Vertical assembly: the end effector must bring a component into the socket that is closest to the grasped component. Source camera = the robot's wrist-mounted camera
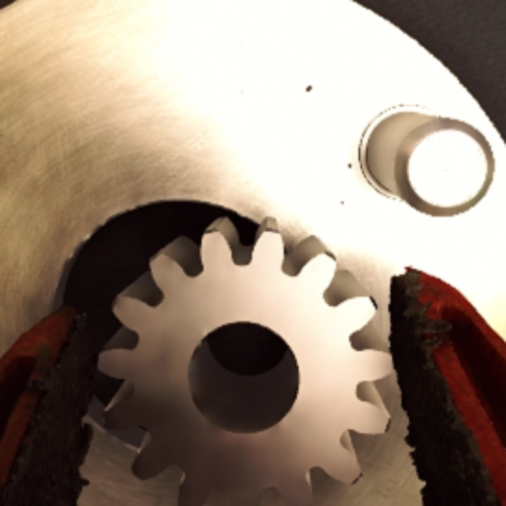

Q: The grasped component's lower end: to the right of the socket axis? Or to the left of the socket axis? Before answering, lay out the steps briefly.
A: Leading end at (248, 333), socket at (181, 333)
Gap along the axis ≈ 5.6 mm
Pushed straight in, it lands at (248, 322)
Its miss has a component of 64.0 px right
Scale that way ≈ 5.31 px/mm
Offset = 64.0 / 5.31 = 12.1 mm
=> right

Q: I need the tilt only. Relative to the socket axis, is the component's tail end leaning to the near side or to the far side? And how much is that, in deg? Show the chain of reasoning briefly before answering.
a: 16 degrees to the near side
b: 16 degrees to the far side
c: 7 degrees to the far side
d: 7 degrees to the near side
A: If it were straight, the component would be seen about 21° from end-on
It's seen about 14° from end-on
Its tail end leans 21 - 14 = 7° to the near side, so its leading end points to the far side
=> d

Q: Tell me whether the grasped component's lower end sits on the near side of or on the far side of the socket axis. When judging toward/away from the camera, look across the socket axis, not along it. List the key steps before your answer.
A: Leading end at (248, 333), socket at (181, 333)
Gap along the axis ≈ 5.6 mm
Pushed straight in, it lands at (248, 322)
Its miss has a component of 25.4 px to the near side
Scale that way ≈ 5.1 px/mm
Offset = 25.4 / 5.1 = 5.0 mm
=> near side
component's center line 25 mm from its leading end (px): (243, 377)
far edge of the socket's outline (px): (155, 455)
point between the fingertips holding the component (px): (242, 343)
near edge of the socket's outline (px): (207, 203)
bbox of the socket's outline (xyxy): [50, 201, 314, 457]
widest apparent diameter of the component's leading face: 238 px
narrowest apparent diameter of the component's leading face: 232 px
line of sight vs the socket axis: 22 degrees
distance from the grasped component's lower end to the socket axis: 13.0 mm
